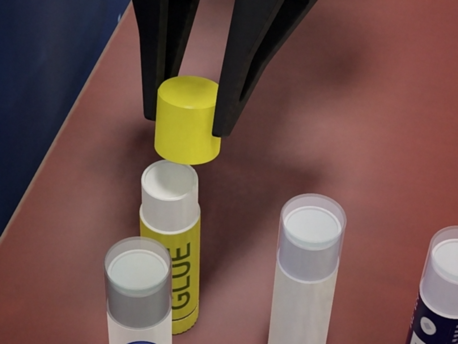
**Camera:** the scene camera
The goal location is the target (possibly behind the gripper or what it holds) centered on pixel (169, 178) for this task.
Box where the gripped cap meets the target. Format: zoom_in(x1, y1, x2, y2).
zoom_in(90, 60, 270, 240)
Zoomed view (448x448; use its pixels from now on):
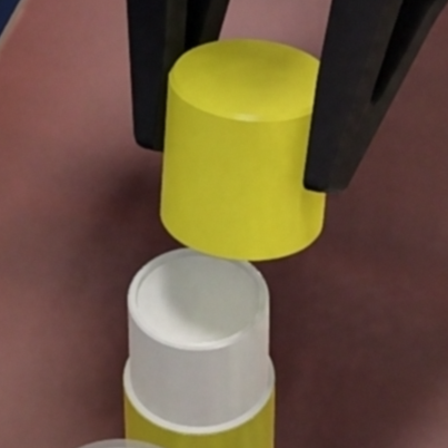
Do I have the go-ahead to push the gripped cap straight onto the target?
Not yet. Tilt the gripped cap's upper end 3.5° left and 14.0° towards the camera, pivoting on its leading end. Shift the gripped cap 7 mm left. Then slide it straight on.
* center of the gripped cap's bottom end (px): [241, 217]
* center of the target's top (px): [198, 295]
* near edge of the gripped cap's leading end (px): [243, 261]
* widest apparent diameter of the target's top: 141 px
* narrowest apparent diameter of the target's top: 102 px
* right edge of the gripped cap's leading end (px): [322, 222]
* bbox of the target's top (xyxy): [127, 245, 268, 348]
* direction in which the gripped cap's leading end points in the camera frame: [-0.09, 0.84, 0.53]
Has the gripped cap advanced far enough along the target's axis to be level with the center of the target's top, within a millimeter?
no
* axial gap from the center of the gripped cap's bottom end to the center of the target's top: 17 mm
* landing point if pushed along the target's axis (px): [240, 295]
